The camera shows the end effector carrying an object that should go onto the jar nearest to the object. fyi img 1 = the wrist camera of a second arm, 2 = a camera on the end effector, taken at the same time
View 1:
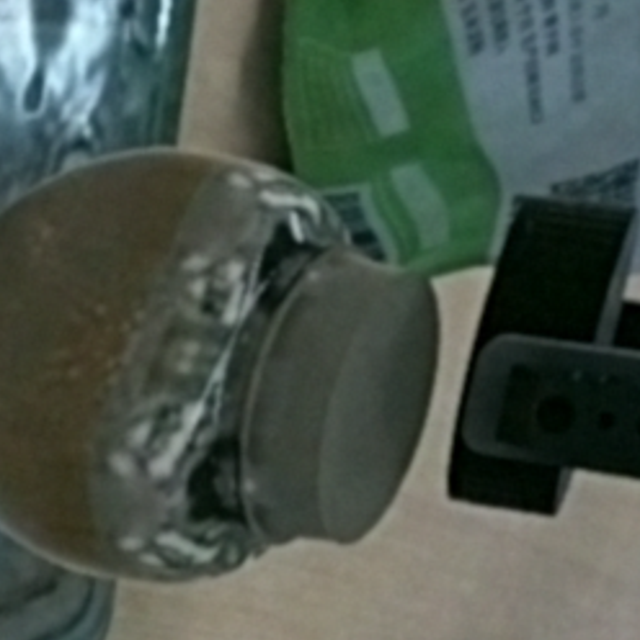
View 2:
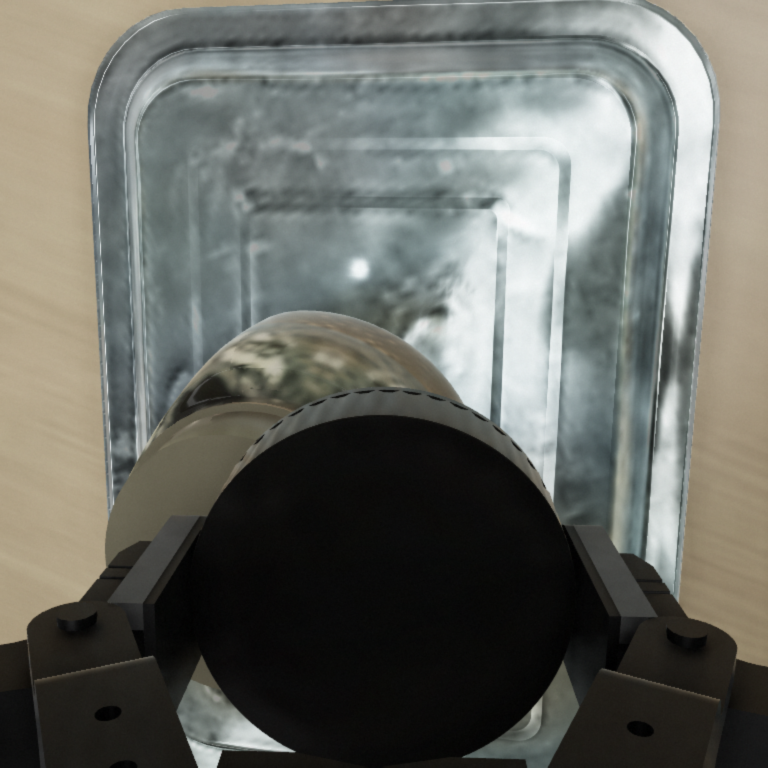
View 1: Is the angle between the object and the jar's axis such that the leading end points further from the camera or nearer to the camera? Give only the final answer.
nearer

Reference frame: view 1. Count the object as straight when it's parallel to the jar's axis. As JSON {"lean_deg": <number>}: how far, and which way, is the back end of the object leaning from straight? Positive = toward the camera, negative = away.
{"lean_deg": -10}

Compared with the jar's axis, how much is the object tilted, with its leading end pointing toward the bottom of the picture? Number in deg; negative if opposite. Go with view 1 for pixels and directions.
1

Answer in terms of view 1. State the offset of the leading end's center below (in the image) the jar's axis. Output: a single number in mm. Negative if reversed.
-15.3

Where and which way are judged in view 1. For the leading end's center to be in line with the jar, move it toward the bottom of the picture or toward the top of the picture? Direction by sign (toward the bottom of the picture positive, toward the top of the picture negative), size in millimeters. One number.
15.3

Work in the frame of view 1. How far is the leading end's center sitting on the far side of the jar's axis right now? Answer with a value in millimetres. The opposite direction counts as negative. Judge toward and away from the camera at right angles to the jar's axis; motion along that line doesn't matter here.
30.8

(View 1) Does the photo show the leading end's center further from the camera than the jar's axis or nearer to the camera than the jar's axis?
further
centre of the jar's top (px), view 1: [382, 410]
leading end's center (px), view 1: [489, 350]
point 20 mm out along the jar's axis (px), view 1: [490, 430]
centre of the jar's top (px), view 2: [230, 567]
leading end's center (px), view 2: [385, 554]
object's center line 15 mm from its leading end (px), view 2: [383, 591]
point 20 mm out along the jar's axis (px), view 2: [188, 611]
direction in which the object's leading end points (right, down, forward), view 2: [0.02, -0.22, 0.98]
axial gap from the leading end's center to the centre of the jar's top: 7.2 mm
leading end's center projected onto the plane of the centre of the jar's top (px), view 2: [392, 540]
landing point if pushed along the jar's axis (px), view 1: [452, 344]
